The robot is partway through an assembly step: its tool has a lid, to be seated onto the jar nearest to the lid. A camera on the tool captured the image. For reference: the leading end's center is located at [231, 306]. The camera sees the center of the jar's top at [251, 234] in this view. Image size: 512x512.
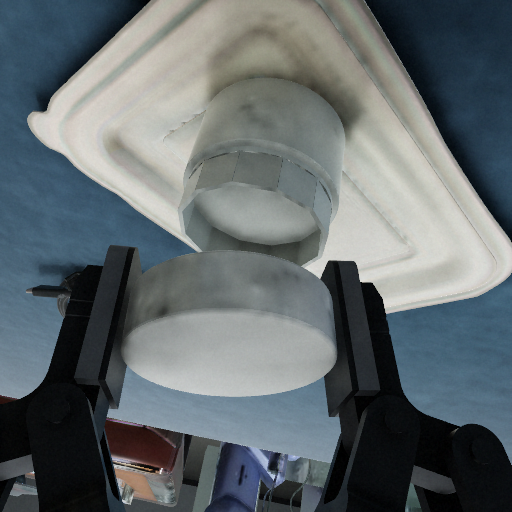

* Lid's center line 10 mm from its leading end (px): [230, 340]
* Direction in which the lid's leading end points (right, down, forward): [0.01, -0.82, 0.57]
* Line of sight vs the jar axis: 55°
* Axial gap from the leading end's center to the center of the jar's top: 28 mm
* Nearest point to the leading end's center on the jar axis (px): [234, 315]
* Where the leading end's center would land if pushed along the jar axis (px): [250, 224]
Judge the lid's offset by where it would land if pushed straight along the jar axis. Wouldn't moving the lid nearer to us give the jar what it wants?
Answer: No
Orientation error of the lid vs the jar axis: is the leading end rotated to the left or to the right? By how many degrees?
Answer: 9° left
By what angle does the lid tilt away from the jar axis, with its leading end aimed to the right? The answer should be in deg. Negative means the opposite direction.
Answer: -9
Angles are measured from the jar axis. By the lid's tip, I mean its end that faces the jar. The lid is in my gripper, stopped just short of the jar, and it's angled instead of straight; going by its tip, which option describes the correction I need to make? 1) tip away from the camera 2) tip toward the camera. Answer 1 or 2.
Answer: 2
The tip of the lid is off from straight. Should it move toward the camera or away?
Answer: toward
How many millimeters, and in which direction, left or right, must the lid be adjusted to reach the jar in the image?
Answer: 1 mm, right
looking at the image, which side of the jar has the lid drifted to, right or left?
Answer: left
